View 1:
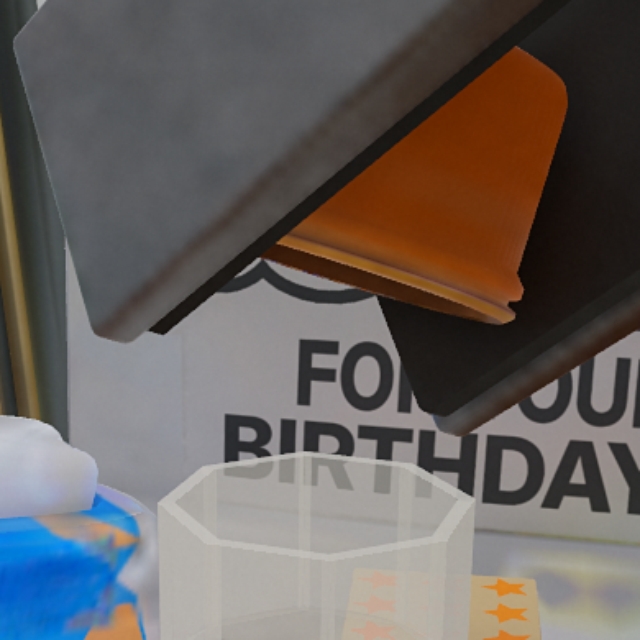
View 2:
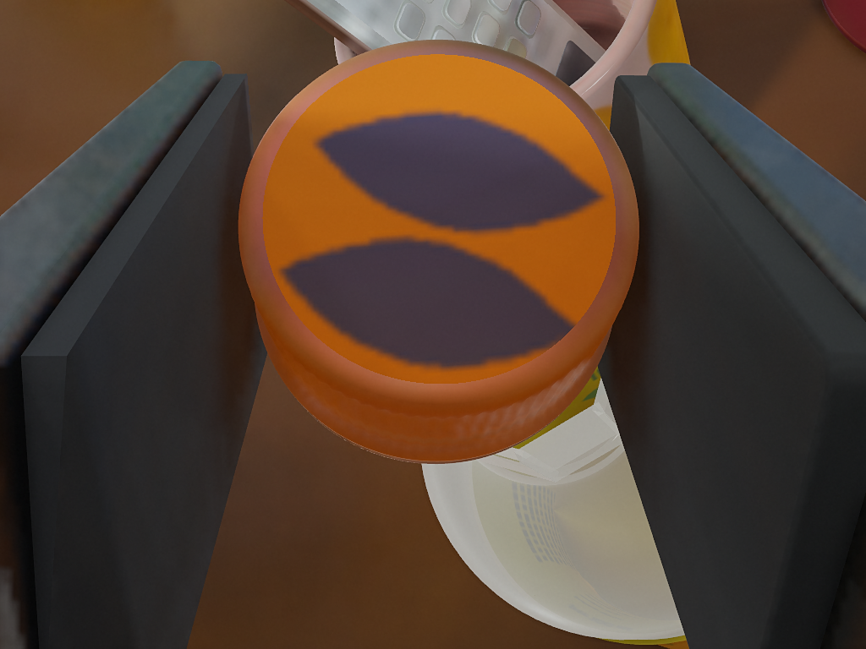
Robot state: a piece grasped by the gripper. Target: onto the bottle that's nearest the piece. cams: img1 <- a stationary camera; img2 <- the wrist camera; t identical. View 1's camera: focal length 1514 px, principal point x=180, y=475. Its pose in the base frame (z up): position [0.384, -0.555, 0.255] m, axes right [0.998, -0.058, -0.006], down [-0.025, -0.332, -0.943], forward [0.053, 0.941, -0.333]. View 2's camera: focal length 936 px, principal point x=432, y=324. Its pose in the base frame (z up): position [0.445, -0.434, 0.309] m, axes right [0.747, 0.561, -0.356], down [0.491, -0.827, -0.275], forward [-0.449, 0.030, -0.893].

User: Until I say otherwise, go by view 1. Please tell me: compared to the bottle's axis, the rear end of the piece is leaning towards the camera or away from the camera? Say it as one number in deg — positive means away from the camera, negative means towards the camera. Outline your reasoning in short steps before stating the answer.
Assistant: If it were straight, the piece would be seen about 78° from end-on
It's seen about 93° from end-on
Its rear end leans 93 - 78 = 15° away from the camera, so its leading end points towards the camera
Answer: 15
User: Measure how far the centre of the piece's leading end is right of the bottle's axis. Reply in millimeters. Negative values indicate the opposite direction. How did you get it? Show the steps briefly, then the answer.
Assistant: Leading end at x=317, y=267, bottle at x=317, y=499
Gap along the axis ≈ 21.3 mm
Pushed straight on, it lands at x=312, y=503
Its miss has a component of 5.0 px left
Scale that way ≈ 11.16 px/mm
Offset = 5.0 / 11.16 = 0.4 mm
Answer: -0.4
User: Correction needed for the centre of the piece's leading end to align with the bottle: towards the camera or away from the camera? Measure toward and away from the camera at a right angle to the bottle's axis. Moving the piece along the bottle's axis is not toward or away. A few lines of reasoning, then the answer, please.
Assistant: View 1: leading end at x=317, y=267, bottle at x=317, y=499
View 2: leading end at x=435, y=289, bottle at x=507, y=341
Let g be the gap along the axis, d the offset away from view 1's camera, and s the offset to the right in view 1
s ≈ -0.4 mm
In view 1 it looks 19.7 mm out along the axis: 0.94 g + 0.35 d = 19.7
In view 2 it looks 1.0 mm across the axis (down is positive): -1.0 d - 0.01 s = 1.0
Solving: g = 21.3 mm, d = -1.0 mm
Answer: Away
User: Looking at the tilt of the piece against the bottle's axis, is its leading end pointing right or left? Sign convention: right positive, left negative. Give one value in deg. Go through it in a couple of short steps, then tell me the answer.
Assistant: Leading end at x=317, y=267
10 mm back along its center line: x=354, y=153
If it were straight, that would be at x=320, y=148
The difference has a component of 33.9 px right
At about 12.03 px/mm, that's 33.9 / 12.03 = 2.8 mm
Its rear end leans asin(2.8 / 10) = 16° that way, so its leading end points left
Answer: -16
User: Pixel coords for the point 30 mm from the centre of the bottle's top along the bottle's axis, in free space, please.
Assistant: x=325, y=163
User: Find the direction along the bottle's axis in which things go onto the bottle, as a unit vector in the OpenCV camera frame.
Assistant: [0.01, 0.94, 0.33]
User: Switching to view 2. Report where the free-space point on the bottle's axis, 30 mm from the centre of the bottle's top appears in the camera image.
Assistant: x=410, y=254
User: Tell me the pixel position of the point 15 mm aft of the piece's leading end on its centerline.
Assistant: x=438, y=233
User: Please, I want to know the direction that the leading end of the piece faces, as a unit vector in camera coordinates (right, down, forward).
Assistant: [-0.02, 0.26, 0.96]
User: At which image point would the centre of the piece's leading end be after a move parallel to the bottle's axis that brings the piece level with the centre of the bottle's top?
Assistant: x=499, y=345
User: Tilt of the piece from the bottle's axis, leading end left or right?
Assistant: Left
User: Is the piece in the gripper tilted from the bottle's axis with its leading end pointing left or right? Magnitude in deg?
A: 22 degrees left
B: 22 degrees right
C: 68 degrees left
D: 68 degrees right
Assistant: A
